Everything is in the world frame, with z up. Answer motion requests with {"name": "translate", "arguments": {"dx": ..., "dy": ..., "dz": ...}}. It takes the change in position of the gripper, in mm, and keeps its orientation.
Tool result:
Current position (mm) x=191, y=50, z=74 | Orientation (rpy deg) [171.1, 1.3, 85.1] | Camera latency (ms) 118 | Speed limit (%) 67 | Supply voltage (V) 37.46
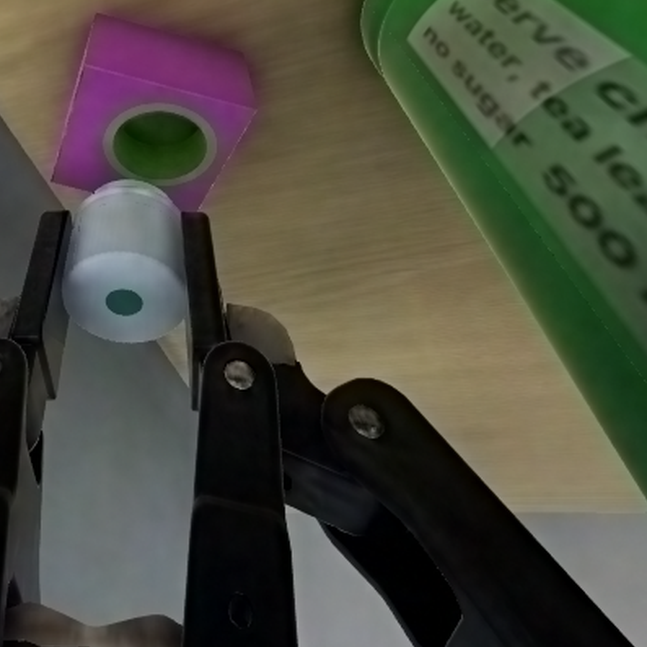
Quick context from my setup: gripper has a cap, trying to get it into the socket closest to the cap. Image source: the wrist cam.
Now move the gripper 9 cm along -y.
{"name": "translate", "arguments": {"dx": 0, "dy": -90, "dz": 0}}
